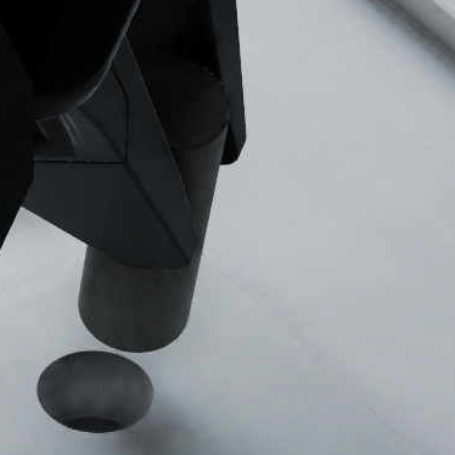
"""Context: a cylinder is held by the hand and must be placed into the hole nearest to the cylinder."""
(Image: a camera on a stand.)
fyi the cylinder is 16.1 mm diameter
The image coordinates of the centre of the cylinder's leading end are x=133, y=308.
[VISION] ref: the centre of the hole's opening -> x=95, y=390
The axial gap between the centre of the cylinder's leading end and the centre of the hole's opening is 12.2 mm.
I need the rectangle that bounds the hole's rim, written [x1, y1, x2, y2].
[37, 350, 153, 431]
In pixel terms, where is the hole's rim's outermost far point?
x=98, y=350
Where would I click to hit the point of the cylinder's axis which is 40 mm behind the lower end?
x=163, y=142
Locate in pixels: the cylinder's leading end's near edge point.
x=129, y=354
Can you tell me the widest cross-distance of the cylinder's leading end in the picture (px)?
112 px
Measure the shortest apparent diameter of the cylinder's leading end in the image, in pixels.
91 px
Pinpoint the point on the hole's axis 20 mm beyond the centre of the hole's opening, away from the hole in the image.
x=101, y=290
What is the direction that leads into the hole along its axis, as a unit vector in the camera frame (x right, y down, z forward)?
[-0.01, 0.74, 0.68]
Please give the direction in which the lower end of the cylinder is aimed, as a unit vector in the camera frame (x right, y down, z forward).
[-0.05, 0.57, 0.82]
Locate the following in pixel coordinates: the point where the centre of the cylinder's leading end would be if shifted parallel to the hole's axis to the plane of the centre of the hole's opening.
x=129, y=369
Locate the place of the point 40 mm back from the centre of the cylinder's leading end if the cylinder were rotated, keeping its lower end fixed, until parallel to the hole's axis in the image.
x=148, y=96
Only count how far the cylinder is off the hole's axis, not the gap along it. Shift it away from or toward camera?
Toward
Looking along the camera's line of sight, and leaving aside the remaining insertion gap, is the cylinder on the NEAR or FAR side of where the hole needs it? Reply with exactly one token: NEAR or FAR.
FAR
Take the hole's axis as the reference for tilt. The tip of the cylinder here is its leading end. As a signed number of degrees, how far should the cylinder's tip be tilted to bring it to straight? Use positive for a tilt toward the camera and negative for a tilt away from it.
+12°
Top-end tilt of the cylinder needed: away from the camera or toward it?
The top end needs tilting 12° away from the camera.
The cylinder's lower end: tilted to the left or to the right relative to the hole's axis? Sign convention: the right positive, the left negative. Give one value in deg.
-4
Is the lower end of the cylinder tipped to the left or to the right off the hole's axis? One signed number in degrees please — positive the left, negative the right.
4
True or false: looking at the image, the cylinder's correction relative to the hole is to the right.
False
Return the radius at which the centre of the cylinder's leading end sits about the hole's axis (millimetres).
7 mm
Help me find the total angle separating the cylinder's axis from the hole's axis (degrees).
13°
